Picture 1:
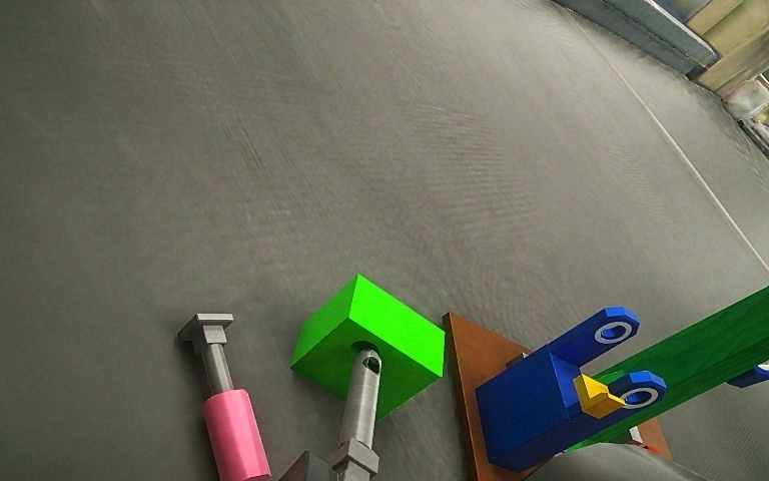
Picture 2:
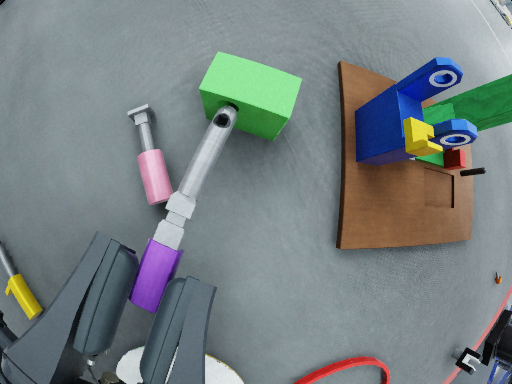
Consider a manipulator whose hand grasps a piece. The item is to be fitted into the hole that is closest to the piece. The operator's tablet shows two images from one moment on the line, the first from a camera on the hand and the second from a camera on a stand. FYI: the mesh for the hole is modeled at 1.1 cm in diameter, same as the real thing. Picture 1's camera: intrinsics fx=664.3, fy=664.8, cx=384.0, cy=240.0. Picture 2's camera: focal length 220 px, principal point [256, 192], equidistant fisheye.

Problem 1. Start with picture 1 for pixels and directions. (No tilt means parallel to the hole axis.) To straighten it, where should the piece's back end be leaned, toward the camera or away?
It should be leaned away from the camera.
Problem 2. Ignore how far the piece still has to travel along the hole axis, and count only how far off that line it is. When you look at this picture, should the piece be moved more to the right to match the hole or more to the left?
left
